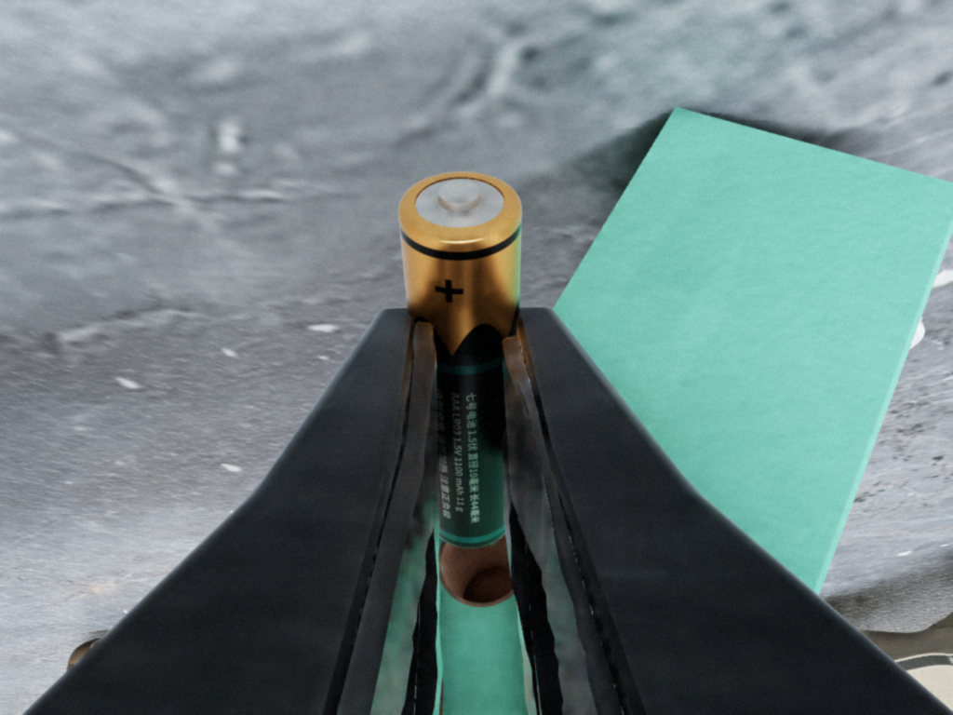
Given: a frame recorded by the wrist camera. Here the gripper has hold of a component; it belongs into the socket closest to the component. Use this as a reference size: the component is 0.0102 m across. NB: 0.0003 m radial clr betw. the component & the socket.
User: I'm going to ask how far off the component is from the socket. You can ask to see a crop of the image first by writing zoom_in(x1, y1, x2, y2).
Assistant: zoom_in(180, 190, 630, 640)
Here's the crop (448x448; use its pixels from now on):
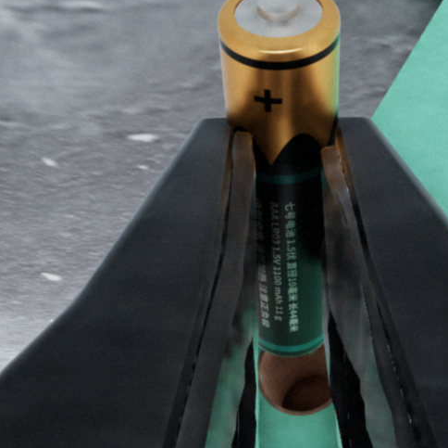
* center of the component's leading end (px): x=289, y=323
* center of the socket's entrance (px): x=301, y=369
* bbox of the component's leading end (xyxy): [247, 289, 332, 360]
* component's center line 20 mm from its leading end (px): x=285, y=208
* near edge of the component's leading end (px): x=304, y=358
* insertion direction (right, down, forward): [0.13, 0.52, 0.85]
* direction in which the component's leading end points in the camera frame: [0.02, 0.72, 0.69]
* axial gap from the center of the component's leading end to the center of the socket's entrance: 0.011 m
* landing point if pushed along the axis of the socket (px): x=301, y=354
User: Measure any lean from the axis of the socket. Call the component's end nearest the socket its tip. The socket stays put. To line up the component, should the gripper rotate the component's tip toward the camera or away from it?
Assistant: Rotate the tip 11.8° away from the camera.
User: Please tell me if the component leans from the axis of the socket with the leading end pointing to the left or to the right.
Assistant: left
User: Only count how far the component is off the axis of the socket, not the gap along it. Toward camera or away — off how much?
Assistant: 2 mm away from the camera.
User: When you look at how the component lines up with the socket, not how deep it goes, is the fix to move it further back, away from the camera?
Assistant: No
